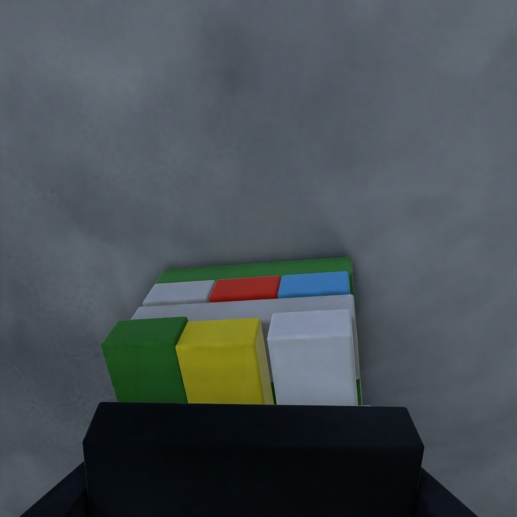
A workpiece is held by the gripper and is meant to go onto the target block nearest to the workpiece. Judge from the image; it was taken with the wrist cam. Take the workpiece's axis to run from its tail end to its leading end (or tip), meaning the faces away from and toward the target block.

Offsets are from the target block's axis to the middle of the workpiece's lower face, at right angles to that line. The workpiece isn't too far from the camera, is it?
No, it isn't.
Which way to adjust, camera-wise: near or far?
Far.
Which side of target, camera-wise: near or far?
Near.
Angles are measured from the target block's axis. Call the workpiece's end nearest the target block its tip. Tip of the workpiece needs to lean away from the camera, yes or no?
No
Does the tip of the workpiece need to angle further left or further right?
Further right
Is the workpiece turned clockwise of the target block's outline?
Yes.
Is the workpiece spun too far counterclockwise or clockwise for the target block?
Clockwise
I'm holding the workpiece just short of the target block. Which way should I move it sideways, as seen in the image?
Left.
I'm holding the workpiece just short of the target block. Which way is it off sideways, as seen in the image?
Right.
